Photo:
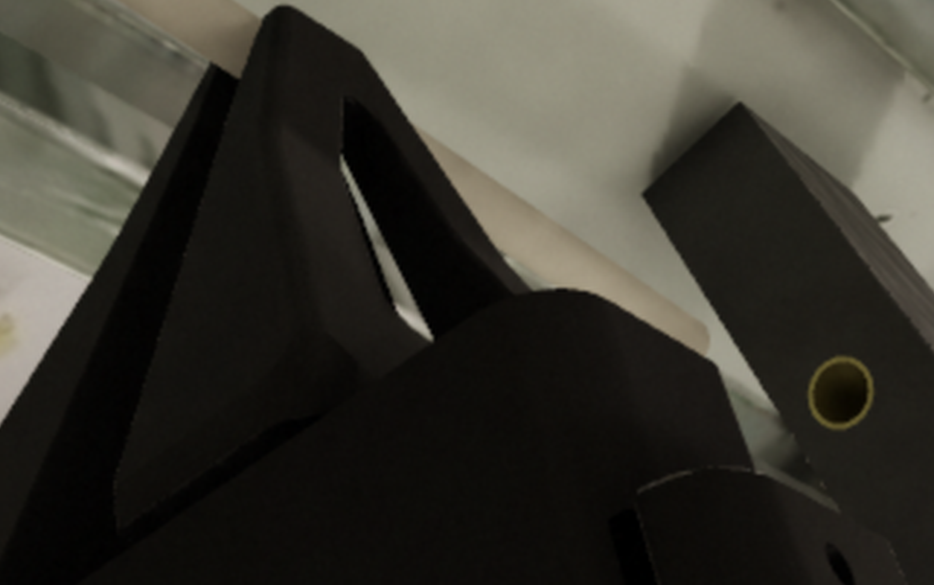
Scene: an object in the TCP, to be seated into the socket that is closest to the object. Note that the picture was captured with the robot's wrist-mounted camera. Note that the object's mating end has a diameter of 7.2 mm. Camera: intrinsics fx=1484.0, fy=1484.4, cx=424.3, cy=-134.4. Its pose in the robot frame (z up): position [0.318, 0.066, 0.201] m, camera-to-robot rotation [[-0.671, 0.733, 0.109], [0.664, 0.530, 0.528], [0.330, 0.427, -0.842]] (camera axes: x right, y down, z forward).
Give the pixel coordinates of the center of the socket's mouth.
(840, 392)
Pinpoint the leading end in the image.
(691, 345)
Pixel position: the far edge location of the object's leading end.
(676, 334)
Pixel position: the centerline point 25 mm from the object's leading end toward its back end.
(587, 275)
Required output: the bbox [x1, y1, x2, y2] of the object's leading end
[671, 321, 712, 369]
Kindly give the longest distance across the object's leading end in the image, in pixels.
49
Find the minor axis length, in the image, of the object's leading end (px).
38
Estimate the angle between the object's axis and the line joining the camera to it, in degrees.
41
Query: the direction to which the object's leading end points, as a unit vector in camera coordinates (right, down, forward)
[0.67, 0.55, 0.50]
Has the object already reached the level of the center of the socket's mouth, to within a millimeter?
no
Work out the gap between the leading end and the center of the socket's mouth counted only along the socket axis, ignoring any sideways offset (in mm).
31
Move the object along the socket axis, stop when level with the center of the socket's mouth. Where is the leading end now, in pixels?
(805, 417)
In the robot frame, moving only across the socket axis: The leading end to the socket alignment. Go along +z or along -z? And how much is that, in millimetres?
1 mm +z
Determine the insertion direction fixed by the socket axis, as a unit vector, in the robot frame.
[0.00, 1.00, 0.00]
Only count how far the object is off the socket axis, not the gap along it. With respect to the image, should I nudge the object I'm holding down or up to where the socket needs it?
up
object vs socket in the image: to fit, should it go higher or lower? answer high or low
high
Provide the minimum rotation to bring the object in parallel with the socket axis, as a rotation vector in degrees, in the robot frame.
[-2, 0, 1]
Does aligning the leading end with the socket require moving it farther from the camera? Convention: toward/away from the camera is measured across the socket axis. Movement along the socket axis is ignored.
no
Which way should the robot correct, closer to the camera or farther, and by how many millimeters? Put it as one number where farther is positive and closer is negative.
-3 mm
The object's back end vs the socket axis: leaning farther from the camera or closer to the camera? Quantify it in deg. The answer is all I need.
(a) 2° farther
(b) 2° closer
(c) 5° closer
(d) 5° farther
a
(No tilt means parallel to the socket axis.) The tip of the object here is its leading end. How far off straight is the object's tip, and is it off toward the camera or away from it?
2°, toward the camera
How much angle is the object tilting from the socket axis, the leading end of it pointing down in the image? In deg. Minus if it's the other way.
1
